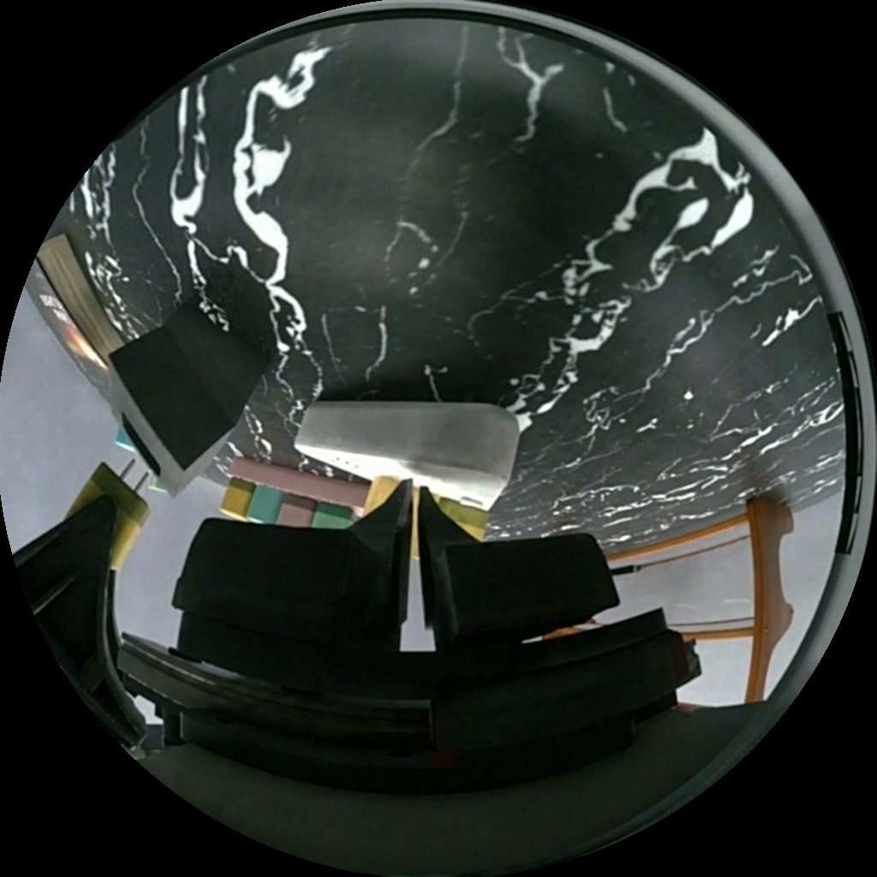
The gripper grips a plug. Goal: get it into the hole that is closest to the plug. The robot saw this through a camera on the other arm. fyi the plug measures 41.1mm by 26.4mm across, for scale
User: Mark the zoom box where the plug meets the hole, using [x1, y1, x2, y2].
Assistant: [40, 360, 210, 530]
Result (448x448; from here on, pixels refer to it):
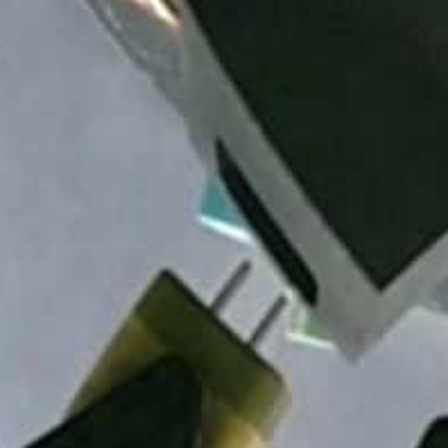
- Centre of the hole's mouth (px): (263, 225)
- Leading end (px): (267, 280)
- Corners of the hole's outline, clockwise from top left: (213, 126), (320, 281), (315, 314), (217, 177)
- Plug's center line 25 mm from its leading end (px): (208, 364)
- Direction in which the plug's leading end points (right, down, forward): [0.19, -0.69, 0.69]
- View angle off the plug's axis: 80°
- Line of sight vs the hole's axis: 78°
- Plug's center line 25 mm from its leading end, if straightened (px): (196, 349)

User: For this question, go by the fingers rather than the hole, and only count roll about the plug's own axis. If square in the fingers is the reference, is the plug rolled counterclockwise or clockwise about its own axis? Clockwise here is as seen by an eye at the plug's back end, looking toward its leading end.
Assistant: Counterclockwise

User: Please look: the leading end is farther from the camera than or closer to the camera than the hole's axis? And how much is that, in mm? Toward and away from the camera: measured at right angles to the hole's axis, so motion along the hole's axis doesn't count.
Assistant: Unclear from this view: probably between 5.0 mm farther and 16.0 mm farther. I'd look again from closer, or from another side.

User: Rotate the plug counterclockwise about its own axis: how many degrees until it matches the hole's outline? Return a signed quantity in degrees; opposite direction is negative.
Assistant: -6

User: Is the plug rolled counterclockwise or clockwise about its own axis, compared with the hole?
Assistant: Counterclockwise

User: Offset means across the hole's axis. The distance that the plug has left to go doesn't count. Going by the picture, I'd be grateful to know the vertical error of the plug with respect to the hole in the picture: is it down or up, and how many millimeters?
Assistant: Down, 10.2 mm

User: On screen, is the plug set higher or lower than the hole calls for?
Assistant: lower

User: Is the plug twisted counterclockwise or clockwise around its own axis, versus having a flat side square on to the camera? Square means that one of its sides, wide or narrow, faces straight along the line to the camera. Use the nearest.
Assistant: Counterclockwise

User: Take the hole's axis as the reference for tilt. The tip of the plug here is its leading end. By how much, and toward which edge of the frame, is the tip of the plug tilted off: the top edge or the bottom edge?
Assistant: 10° toward the top edge

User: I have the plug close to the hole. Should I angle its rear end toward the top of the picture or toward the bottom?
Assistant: Top
